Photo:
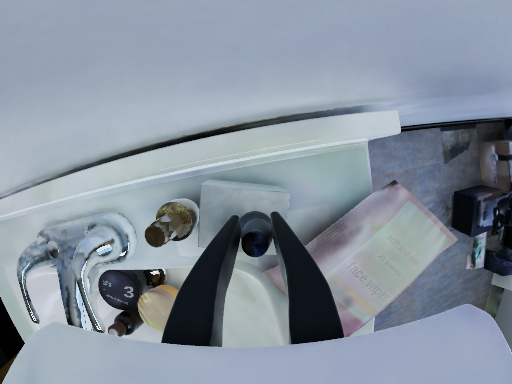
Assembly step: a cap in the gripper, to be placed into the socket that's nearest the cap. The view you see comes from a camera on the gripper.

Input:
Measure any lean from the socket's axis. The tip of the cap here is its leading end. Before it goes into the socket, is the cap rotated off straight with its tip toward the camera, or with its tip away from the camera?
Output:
It's rotated with its tip away from the camera.
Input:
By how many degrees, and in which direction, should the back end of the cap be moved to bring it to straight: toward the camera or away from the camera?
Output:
8°, away from the camera
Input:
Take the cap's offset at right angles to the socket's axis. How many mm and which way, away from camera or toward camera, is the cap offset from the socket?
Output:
1.9 mm away from the camera.
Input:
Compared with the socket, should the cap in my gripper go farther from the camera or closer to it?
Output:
It should go closer to the camera.
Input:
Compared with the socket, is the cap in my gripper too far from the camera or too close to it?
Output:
It's too far from the camera.
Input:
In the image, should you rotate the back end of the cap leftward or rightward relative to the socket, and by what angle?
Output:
Rightward, 2°
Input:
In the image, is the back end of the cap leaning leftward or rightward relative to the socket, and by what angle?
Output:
Leftward, 2°
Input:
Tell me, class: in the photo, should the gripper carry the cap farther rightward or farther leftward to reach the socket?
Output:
It should carry it farther leftward.
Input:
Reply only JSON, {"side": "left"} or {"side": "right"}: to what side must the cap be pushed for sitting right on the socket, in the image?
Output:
{"side": "left"}
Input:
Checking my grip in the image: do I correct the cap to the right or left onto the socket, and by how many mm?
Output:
Left, 2.2 mm
